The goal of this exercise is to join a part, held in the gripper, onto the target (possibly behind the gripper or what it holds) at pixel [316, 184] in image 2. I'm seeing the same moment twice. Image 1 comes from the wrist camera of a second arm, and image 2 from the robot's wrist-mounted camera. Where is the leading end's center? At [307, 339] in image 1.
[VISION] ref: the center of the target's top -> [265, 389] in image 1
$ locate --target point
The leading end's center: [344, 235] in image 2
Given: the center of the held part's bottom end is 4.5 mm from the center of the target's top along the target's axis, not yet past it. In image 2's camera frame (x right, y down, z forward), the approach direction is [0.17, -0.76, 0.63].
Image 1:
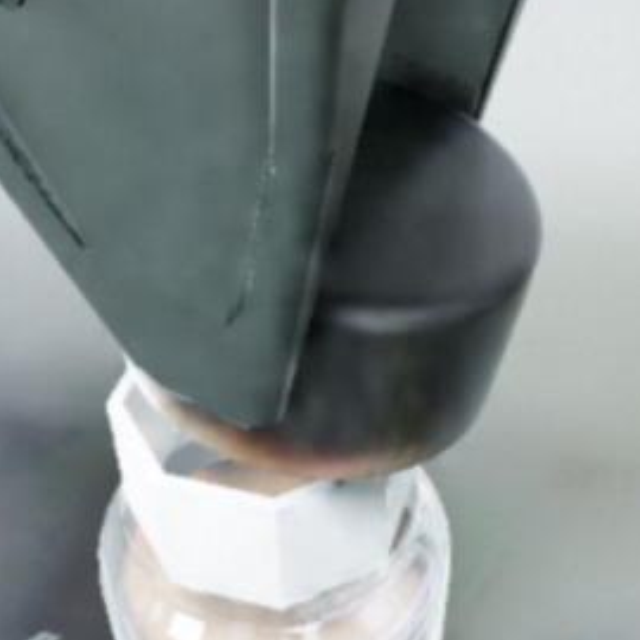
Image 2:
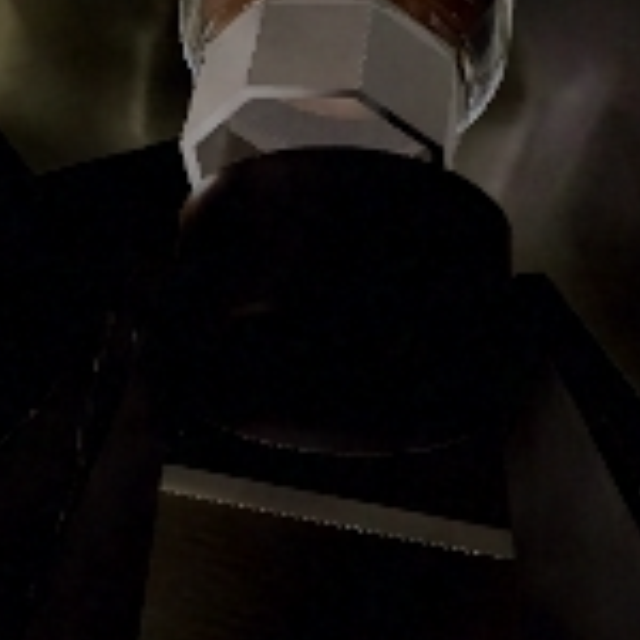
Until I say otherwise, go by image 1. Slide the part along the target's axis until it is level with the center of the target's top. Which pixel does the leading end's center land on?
[308, 373]
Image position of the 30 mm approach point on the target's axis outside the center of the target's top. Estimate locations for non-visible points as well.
[250, 119]
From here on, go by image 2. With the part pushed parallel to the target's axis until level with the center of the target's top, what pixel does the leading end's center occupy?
[349, 205]
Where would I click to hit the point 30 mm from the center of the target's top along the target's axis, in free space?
[274, 413]
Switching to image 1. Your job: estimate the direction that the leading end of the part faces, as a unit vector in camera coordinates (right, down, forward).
[-0.15, 0.64, 0.75]
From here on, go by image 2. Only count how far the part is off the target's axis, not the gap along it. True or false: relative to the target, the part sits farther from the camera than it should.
True
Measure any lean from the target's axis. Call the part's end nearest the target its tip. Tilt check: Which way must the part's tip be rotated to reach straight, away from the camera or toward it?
The tip must be rotated 9° away from the camera.
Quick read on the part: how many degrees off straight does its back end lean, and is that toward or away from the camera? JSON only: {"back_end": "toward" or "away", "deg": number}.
{"back_end": "away", "deg": 9}
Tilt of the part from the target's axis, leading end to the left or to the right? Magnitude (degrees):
4° left
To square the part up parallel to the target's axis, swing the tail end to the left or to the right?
Left
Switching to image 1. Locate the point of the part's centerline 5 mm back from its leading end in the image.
[316, 300]
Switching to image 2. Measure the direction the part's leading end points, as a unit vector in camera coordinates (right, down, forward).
[0.10, -0.86, 0.51]
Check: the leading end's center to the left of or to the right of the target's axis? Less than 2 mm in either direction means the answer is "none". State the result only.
Right
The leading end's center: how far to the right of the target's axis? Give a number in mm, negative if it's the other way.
+4.1
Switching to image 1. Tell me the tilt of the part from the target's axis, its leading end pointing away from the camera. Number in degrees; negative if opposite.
+1
